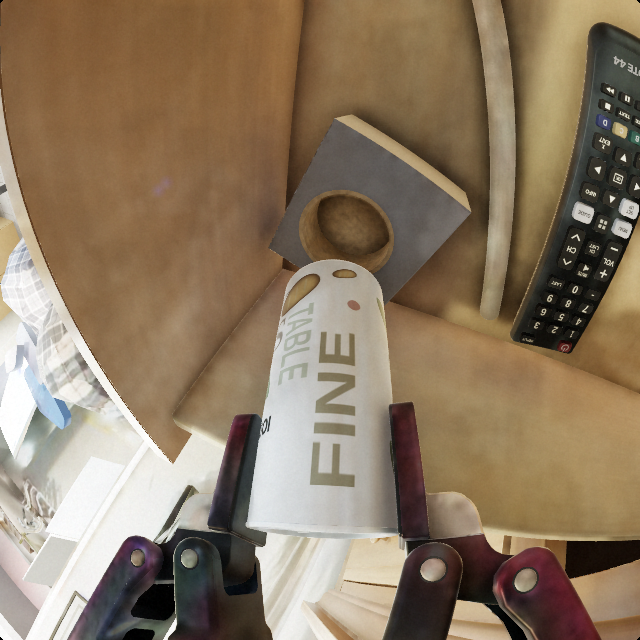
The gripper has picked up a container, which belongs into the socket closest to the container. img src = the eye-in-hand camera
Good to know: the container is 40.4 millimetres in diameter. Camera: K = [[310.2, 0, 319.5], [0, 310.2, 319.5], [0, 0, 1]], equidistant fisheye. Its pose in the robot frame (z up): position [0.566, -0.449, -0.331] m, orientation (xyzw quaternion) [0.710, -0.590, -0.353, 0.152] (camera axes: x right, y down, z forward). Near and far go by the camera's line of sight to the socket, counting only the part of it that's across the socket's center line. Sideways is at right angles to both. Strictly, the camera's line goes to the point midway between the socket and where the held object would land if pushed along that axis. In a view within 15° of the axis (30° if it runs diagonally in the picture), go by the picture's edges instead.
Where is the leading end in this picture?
[333, 295]
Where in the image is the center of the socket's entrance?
[344, 236]
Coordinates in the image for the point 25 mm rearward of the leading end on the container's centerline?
[331, 342]
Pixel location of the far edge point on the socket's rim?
[328, 268]
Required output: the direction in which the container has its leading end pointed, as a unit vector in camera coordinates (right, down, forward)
[0.06, -0.74, 0.68]
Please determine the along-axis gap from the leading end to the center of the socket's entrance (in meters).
0.025
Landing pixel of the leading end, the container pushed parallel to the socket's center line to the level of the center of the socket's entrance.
[348, 265]
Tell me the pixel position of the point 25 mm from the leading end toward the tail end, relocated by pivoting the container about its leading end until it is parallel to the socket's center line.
[313, 335]
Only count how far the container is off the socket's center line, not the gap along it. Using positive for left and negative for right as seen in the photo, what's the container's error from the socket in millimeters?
-8 mm
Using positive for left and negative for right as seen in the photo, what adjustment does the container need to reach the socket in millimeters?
+8 mm
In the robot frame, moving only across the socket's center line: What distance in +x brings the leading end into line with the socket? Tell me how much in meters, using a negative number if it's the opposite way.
+0.015
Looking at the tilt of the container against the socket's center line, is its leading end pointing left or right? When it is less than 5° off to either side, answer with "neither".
Left
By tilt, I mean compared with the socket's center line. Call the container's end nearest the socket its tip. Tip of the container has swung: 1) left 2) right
1
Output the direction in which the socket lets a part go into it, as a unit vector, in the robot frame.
[0.00, 0.00, -1.00]
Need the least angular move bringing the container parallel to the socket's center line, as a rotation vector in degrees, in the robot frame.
[-16, 5, 0]
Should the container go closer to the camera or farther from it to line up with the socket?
Closer
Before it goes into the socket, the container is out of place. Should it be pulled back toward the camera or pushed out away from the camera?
Pulled back
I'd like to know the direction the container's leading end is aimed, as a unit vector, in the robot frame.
[0.08, 0.27, -0.96]
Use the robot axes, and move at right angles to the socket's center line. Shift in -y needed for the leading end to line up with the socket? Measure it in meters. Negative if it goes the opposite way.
-0.004
